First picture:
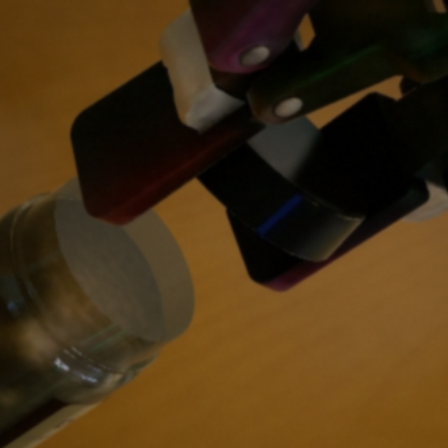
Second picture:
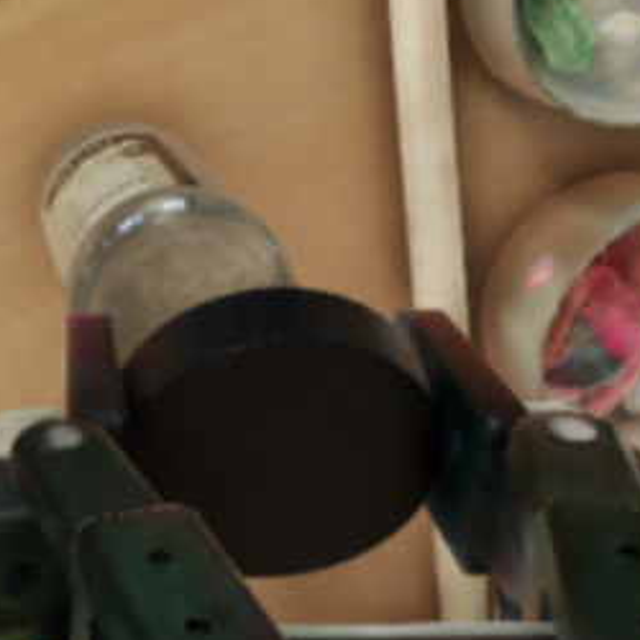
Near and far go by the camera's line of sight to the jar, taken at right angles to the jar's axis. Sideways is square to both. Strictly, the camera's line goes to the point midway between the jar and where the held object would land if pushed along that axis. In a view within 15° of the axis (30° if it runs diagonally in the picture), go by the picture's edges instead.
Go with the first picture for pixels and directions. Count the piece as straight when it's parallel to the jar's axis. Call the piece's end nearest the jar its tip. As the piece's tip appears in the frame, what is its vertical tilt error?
Tip tilted down

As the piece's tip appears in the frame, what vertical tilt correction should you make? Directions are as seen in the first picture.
Tip tilted up

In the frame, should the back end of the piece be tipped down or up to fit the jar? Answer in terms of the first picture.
down

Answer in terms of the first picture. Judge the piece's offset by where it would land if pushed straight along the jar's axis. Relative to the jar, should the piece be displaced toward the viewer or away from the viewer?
Away from the viewer

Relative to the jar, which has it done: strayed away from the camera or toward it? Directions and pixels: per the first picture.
toward

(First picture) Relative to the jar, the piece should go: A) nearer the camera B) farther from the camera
B

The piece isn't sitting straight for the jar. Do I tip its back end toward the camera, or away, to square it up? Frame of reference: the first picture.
Toward

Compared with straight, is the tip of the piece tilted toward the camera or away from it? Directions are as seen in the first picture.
The tip is tilted 15° toward the camera.
